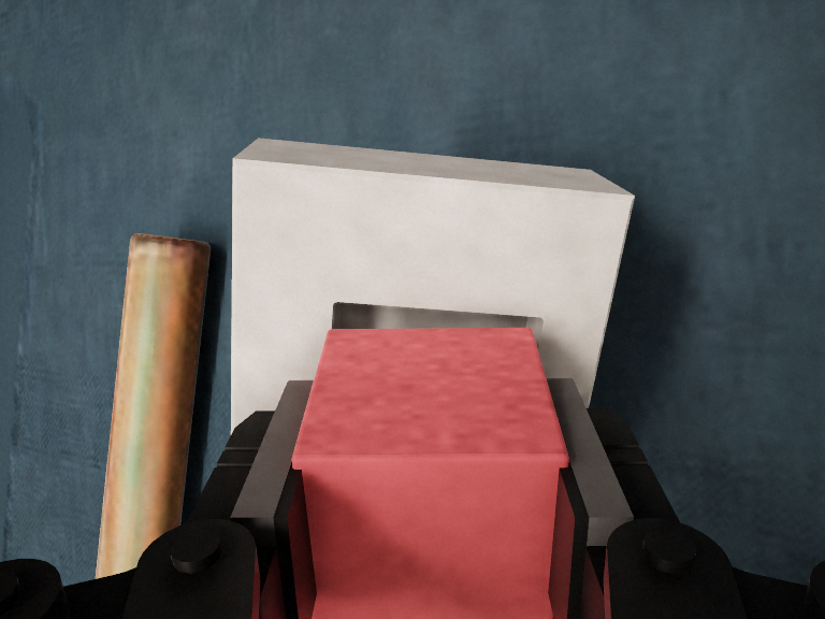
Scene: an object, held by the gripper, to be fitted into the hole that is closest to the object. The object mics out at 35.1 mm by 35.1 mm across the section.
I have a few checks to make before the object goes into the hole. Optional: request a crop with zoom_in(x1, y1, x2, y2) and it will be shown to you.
zoom_in(180, 139, 660, 619)
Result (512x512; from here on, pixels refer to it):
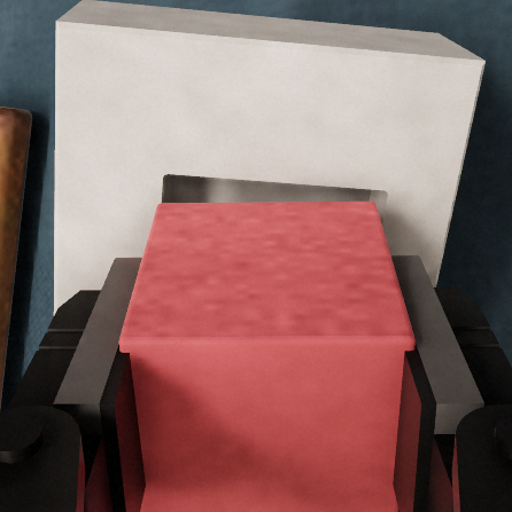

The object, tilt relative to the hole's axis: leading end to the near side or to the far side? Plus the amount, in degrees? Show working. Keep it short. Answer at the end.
If it were straight, the object would be seen about 30° from end-on
It's seen about 35° from end-on
Its back end leans 35 - 30 = 5° to the far side, so its leading end points to the near side
=> 5 degrees to the near side

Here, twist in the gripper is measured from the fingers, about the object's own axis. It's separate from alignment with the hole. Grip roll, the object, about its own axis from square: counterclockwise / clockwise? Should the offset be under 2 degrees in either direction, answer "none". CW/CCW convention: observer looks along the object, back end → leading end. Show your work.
Across its leading end, its midline runs from (164, 292) to (370, 290)
Square in the fingers, that would run from (164, 292) to (370, 290)
So it's rolled about 0°
=> none

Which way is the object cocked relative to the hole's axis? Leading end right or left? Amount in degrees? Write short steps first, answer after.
Leading end at (266, 291)
30 mm back along its center line: (267, 420)
If it were straight, that would be at (283, 404)
The difference has a component of 18.4 px left
At about 7.49 px/mm, that's 18.4 / 7.49 = 2.5 mm
Its back end leans asin(2.5 / 30) = 5° that way, so its leading end points right
=> 5 degrees right

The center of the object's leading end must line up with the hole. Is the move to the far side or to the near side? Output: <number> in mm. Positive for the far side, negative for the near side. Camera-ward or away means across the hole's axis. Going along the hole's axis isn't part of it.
-0.3

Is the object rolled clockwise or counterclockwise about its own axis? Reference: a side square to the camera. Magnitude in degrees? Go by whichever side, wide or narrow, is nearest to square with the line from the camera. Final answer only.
0 degrees

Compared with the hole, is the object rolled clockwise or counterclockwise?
counterclockwise

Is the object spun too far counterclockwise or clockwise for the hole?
Counterclockwise

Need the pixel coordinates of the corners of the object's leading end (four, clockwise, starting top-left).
(156, 201), (376, 199), (365, 371), (171, 371)

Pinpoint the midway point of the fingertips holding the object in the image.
(266, 330)

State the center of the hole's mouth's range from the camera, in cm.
12.9 cm

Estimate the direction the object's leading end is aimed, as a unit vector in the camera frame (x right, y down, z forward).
[0.02, -0.44, 0.90]

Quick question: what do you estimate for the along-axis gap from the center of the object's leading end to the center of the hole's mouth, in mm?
2.7

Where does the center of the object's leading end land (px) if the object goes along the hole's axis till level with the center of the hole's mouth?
(265, 283)

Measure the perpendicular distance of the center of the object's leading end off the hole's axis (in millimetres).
0.3
